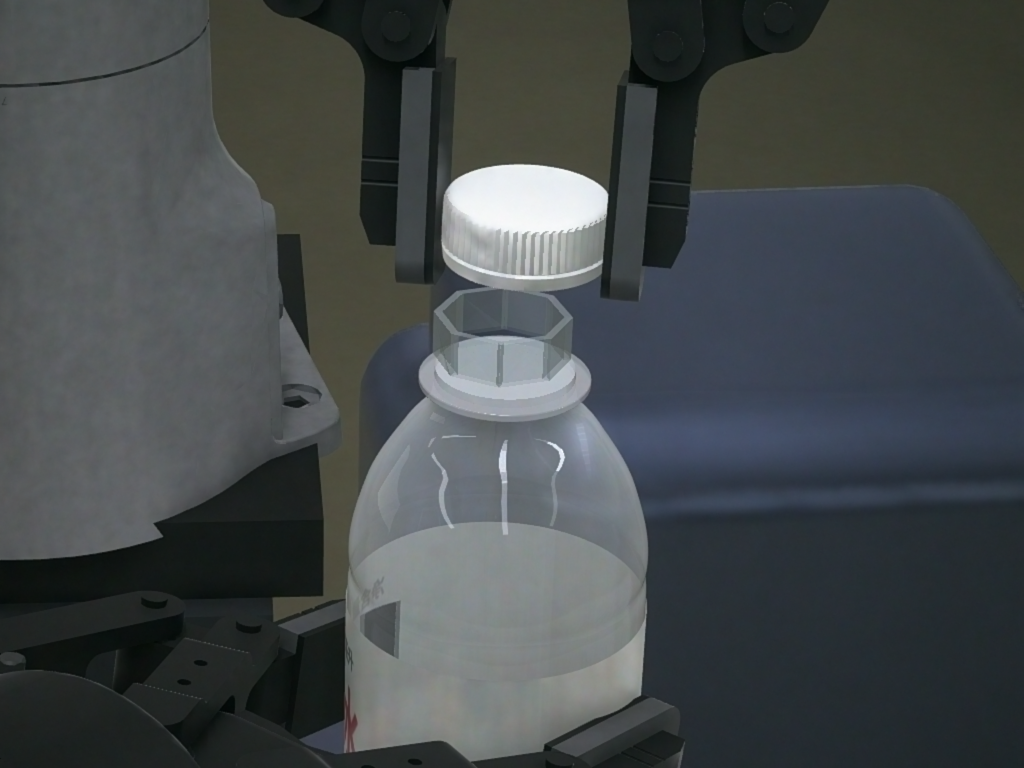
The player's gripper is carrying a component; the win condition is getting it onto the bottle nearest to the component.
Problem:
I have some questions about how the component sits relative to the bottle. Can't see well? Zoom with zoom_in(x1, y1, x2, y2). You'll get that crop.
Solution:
zoom_in(330, 120, 680, 470)
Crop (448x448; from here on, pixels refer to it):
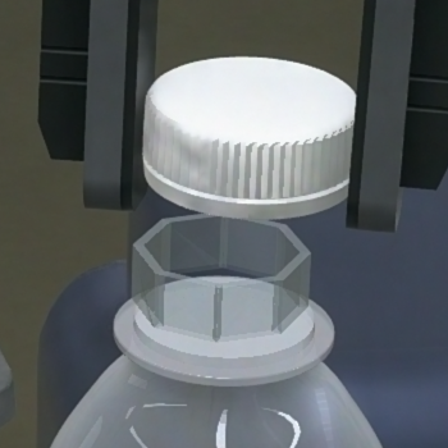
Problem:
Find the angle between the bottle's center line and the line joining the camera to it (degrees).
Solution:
64.0 degrees
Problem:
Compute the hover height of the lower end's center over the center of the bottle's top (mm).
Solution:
10.3 mm
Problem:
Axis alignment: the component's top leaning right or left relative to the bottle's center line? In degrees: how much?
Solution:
Right, 0.5 degrees
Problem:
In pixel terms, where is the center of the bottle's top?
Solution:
[221, 249]
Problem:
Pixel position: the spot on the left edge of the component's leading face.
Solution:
[143, 171]
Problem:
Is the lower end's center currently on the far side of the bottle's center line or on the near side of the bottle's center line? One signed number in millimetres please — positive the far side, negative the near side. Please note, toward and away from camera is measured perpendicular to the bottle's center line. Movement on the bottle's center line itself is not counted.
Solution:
2.0
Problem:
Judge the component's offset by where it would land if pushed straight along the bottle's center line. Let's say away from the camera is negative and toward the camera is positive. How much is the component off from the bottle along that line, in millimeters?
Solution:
-2.0 mm
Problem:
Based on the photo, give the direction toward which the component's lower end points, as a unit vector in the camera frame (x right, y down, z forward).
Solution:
[-0.05, 0.89, 0.45]
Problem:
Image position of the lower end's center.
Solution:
[249, 176]
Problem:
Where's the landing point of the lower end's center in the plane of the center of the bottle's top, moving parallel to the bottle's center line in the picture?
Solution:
[247, 243]
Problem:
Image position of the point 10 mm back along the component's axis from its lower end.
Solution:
[253, 108]
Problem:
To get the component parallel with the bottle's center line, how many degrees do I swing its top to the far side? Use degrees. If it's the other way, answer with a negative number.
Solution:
-0.9
